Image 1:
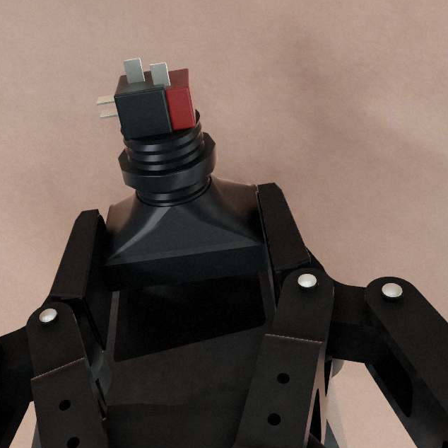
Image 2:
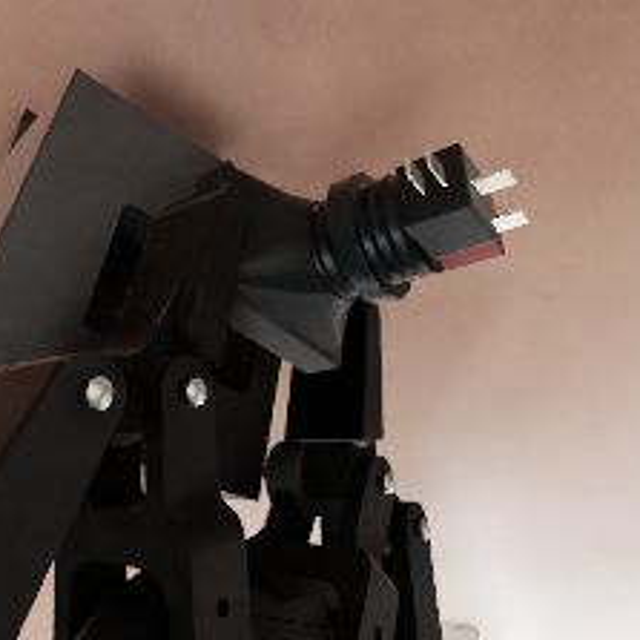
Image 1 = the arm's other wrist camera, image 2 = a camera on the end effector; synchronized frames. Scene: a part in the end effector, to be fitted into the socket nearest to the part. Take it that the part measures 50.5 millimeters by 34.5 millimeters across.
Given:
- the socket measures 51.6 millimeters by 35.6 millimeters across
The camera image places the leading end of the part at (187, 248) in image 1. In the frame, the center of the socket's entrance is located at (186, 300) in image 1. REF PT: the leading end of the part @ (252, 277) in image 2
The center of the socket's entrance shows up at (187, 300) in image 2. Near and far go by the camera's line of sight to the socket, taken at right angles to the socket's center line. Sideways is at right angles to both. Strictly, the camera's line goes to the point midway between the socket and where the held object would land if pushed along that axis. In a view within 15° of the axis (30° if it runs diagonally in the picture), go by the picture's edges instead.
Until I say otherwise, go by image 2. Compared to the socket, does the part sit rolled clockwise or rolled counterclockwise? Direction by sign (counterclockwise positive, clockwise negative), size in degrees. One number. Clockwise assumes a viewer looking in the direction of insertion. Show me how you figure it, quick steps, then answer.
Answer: Across its leading end, its midline runs from (247, 339) to (256, 223)
Matched to the socket, that would run from (246, 339) to (257, 224)
So it's rolled about 1° counterclockwise
Answer: 1
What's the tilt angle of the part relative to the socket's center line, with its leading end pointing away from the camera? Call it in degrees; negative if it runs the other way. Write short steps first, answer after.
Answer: If it were straight, the part would be seen about 42° from end-on
It's seen about 56° from end-on
Its back end leans 56 - 42 = 14° away from the camera, so its leading end points toward the camera
Answer: -14
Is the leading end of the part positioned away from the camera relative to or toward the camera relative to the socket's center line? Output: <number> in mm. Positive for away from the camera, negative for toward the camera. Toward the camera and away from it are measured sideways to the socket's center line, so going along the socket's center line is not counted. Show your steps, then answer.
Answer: Image 2: leading end at (252, 277), socket at (187, 300)
Image 1: leading end at (187, 248), socket at (186, 300)
Let g be the gap along the axis, d the offset away from image 2's camera, and s the offset downward in image 2
s ≈ 0.3 mm
In image 2 it looks 17.5 mm out along the axis: 0.58 g + 0.82 d = 17.5
In image 1 it looks 8.6 mm across the axis (right is positive): 0.95 d + 0.3 s = 8.6
Solving: g = 17.5 mm, d = 9.0 mm
Answer: 9.0
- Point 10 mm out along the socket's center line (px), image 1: (175, 281)
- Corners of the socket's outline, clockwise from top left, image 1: (120, 280), (253, 242), (266, 324), (112, 363)
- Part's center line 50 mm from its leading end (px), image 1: (157, 107)
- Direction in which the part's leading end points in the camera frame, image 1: [0.17, 0.85, 0.50]
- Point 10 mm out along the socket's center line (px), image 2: (208, 292)
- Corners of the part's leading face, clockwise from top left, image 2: (194, 173), (308, 265), (307, 376), (173, 294)
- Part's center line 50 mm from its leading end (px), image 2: (443, 212)
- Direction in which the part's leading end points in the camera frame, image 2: [-0.75, 0.32, 0.58]
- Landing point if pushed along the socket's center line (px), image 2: (212, 292)
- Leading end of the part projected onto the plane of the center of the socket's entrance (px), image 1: (205, 282)
